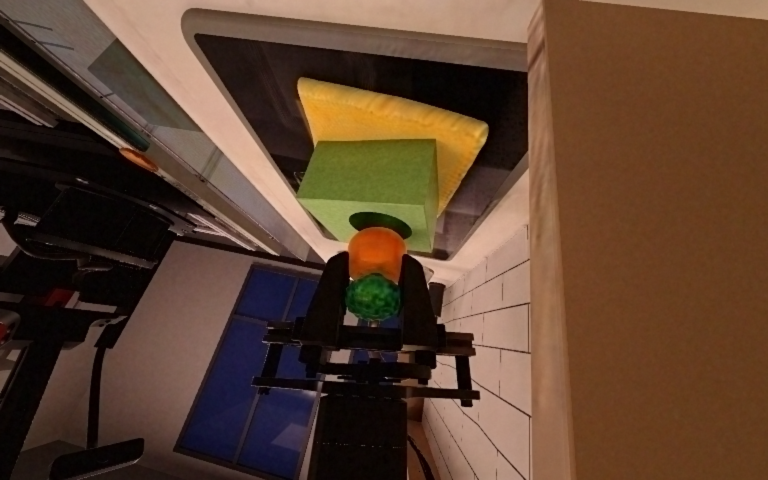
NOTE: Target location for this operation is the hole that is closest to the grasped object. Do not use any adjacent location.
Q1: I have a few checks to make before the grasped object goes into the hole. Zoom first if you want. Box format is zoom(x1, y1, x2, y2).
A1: zoom(310, 200, 480, 370)
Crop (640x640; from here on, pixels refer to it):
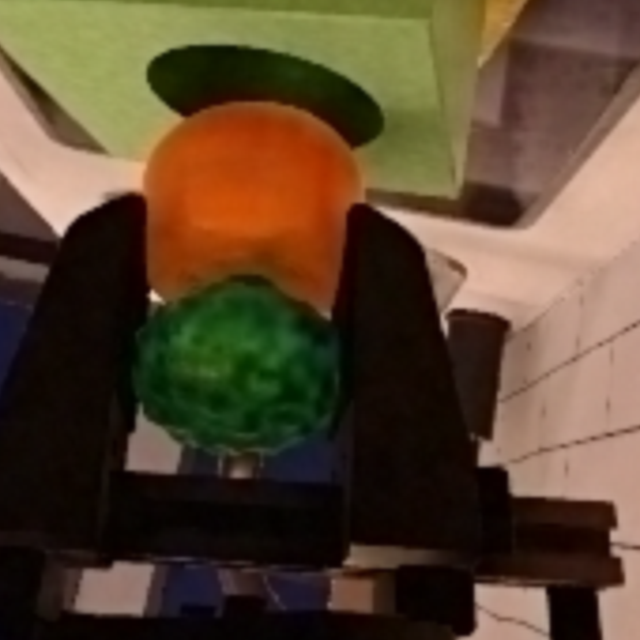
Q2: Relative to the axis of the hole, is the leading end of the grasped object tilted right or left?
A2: Left
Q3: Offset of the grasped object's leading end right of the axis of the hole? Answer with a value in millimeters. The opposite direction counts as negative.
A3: 0.8
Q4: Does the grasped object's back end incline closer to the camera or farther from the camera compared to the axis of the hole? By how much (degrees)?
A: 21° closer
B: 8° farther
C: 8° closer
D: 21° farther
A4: A
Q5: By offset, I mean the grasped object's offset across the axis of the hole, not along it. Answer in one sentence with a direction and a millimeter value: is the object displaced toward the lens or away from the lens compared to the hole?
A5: It is displaced 7.2 mm away from the lens.
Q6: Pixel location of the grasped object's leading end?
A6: x=255, y=164
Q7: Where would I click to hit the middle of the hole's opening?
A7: x=264, y=104
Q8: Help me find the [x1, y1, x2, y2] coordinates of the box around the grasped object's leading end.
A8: [156, 97, 353, 222]
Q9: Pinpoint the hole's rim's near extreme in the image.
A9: x=276, y=50
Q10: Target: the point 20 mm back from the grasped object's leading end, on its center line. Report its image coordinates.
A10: x=249, y=262
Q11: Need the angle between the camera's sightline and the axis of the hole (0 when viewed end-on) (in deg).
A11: 67
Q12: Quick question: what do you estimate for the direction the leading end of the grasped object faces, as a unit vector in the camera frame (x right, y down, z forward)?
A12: [0.03, -0.76, 0.65]
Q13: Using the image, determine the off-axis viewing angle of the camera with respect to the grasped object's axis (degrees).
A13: 50
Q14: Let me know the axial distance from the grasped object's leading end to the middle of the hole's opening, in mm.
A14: 8.2
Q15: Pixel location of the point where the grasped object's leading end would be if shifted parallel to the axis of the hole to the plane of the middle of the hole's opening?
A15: x=265, y=121
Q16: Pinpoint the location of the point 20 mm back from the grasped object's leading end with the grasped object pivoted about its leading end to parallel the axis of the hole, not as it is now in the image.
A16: x=229, y=277
